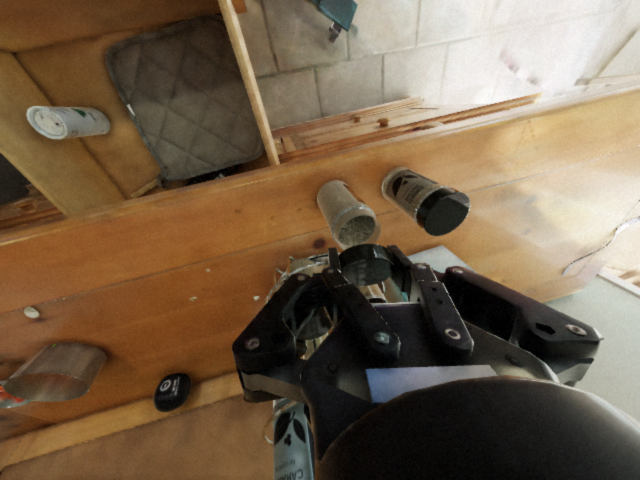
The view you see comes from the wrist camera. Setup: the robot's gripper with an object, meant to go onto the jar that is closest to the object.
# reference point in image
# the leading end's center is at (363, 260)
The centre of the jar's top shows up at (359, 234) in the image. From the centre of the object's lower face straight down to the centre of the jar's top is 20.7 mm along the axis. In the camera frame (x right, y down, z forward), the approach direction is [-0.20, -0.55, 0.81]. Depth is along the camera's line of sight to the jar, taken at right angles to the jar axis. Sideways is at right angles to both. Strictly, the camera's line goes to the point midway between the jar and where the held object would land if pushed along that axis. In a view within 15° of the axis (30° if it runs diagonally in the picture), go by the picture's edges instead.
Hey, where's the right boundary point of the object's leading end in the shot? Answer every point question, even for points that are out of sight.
(390, 252)
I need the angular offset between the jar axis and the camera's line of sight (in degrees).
39
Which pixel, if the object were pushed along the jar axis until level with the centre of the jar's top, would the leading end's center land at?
(354, 245)
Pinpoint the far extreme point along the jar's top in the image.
(368, 249)
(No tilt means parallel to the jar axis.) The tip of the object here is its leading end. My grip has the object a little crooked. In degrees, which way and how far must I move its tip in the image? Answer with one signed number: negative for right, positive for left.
17°
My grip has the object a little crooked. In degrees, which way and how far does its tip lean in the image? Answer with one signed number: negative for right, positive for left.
-17°
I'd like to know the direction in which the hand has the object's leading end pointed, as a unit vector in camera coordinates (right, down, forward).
[-0.02, -0.78, 0.63]
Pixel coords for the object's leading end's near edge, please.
(352, 246)
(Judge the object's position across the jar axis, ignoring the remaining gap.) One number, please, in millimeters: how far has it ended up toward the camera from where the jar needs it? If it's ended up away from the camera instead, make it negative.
-7.6 mm
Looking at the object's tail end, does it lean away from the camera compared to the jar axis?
Yes
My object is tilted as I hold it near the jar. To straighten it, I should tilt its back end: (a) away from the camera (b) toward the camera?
b
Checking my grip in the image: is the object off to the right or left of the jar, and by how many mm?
Left, 8.6 mm
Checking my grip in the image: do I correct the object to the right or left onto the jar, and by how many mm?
Right, 8.6 mm
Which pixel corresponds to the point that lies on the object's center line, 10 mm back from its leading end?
(365, 270)
